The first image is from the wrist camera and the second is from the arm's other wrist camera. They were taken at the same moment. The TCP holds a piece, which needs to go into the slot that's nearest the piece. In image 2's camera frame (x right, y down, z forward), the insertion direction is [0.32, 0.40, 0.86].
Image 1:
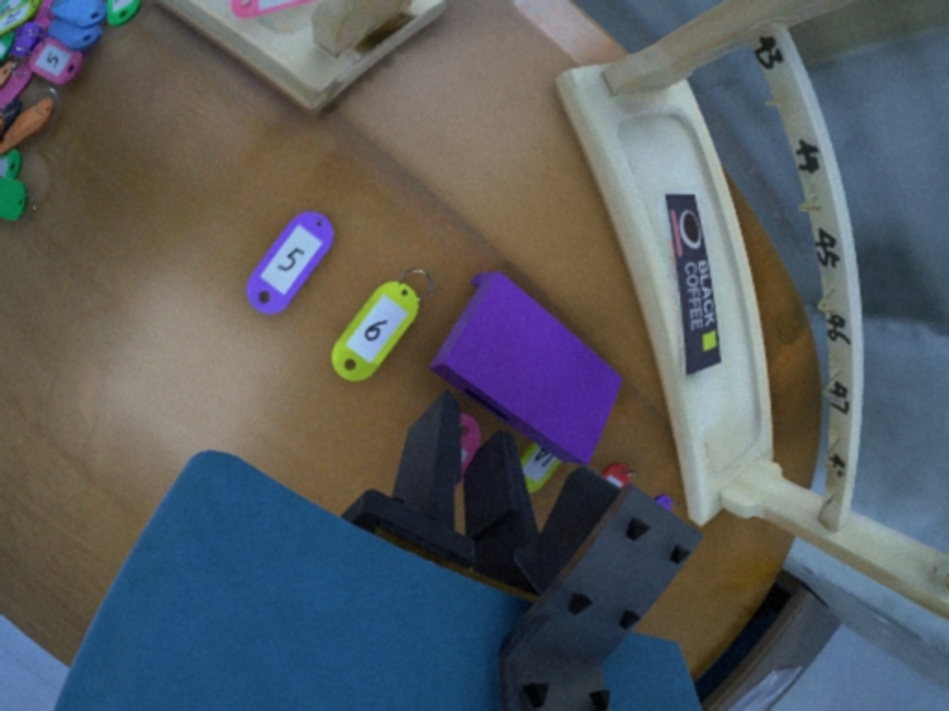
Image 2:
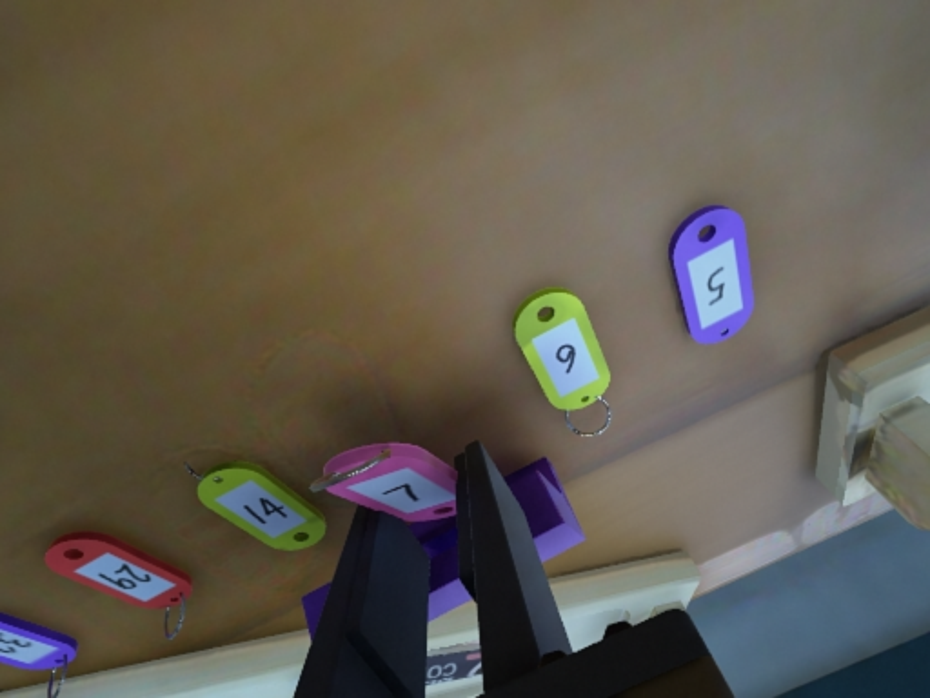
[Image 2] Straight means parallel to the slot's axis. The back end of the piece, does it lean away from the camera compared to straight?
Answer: Yes
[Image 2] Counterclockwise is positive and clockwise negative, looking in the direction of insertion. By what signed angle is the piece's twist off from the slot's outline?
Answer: -12°
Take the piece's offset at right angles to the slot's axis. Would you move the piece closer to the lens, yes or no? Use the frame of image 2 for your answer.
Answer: Yes
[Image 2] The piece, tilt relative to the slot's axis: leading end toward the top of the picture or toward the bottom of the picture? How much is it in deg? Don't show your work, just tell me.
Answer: down, 2 deg
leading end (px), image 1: (469, 416)
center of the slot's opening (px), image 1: (487, 405)
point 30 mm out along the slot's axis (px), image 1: (450, 473)
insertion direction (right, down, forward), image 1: [0.46, -0.80, 0.37]
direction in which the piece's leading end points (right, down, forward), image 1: [0.48, -0.82, 0.31]
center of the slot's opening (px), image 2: (459, 534)
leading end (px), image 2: (452, 509)
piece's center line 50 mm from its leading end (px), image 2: (348, 456)
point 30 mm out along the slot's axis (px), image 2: (413, 519)
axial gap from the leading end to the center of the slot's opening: 6.5 mm
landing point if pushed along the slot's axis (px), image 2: (460, 513)
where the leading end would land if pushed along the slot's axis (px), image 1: (477, 402)
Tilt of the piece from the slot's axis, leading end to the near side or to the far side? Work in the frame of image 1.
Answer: near side
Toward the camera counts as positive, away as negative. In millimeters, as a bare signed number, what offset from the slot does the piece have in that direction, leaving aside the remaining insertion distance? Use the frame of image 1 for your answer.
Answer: -3.4
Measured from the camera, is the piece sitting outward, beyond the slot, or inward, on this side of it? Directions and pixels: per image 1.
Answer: Outward
